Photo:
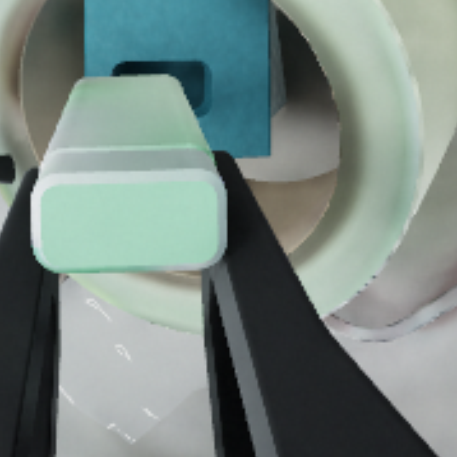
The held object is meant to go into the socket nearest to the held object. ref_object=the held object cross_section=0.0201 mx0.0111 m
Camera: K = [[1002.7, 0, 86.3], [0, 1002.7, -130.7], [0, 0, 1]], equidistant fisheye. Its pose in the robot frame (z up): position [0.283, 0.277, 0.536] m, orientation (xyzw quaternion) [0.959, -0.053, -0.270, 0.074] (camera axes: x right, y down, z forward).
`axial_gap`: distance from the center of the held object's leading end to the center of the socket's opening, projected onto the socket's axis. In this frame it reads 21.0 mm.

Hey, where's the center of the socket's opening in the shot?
[161, 89]

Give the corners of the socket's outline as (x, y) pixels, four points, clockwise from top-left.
[110, 61], [211, 59], [212, 117], [110, 118]

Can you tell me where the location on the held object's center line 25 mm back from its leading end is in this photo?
[127, 126]

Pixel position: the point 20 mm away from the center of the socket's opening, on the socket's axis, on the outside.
[164, 95]

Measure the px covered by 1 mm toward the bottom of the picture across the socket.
4.8

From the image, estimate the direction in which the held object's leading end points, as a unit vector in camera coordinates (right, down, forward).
[0.04, 0.09, 0.99]

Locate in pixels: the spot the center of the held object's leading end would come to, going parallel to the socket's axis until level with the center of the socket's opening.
[128, 97]

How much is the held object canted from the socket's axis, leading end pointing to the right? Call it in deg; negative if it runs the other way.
-1

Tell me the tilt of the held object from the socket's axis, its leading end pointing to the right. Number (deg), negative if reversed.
-1

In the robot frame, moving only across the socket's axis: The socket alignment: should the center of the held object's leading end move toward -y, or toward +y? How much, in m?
0.0007 m +y

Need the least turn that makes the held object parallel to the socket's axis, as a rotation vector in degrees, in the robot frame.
[-3, 0, 2]

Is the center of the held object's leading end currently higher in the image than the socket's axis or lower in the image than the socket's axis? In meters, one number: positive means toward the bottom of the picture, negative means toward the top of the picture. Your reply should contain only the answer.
0.0016

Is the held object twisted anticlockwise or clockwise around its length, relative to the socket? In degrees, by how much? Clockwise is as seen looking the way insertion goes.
1° anticlockwise

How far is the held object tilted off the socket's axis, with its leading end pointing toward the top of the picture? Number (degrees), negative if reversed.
4

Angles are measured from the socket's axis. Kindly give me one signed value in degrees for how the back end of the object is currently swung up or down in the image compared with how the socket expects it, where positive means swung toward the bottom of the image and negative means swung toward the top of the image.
+4°

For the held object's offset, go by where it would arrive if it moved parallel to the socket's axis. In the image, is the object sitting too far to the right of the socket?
No

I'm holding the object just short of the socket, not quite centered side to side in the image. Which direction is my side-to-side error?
Leftward.

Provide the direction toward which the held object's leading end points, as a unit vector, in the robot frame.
[-0.50, -0.21, -0.84]
